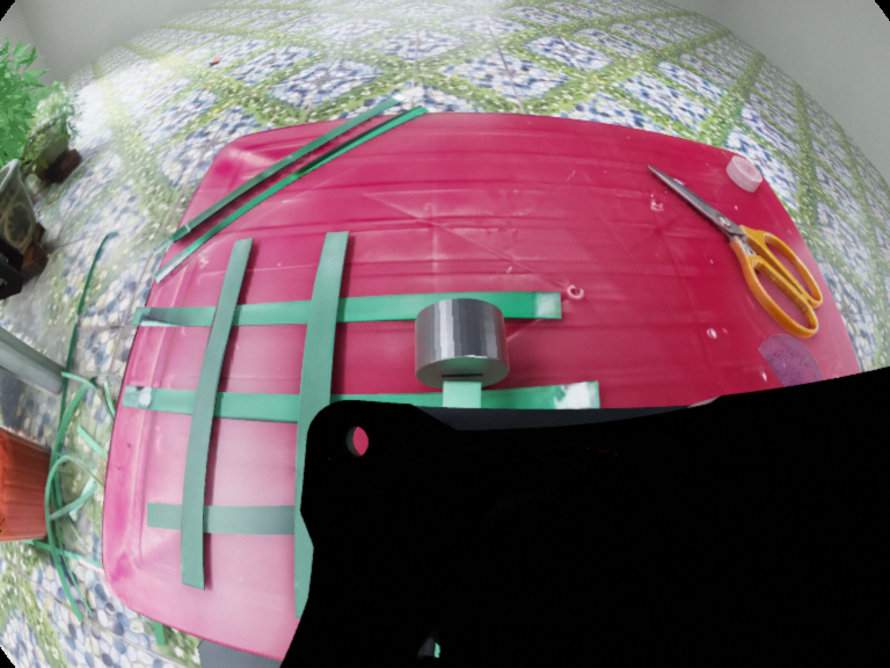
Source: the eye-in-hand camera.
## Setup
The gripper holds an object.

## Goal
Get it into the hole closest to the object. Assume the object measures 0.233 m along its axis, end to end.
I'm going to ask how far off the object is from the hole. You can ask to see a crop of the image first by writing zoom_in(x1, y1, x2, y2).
zoom_in(380, 330, 500, 450)
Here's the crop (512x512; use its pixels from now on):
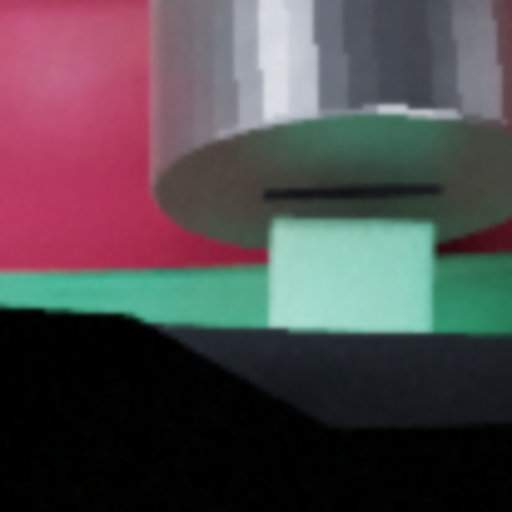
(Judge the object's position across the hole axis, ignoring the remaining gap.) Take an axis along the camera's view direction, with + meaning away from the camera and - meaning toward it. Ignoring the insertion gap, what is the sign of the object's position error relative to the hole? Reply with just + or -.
-
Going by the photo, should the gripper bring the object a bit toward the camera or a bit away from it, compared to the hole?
A bit away from the camera, 4.0 mm.
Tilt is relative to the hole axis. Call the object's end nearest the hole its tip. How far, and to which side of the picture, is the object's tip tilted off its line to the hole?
4° to the right
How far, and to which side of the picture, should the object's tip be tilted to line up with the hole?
4° to the left
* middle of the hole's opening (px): (353, 192)
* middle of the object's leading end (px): (353, 221)
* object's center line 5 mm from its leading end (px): (352, 269)
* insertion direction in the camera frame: [-0.03, -0.89, 0.45]
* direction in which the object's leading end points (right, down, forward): [0.03, -0.90, 0.44]
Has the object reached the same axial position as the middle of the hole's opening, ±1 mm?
no
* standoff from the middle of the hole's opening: 4.5 mm
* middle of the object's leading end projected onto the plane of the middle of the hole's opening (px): (350, 178)
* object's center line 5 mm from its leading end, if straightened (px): (355, 269)
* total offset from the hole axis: 4.1 mm
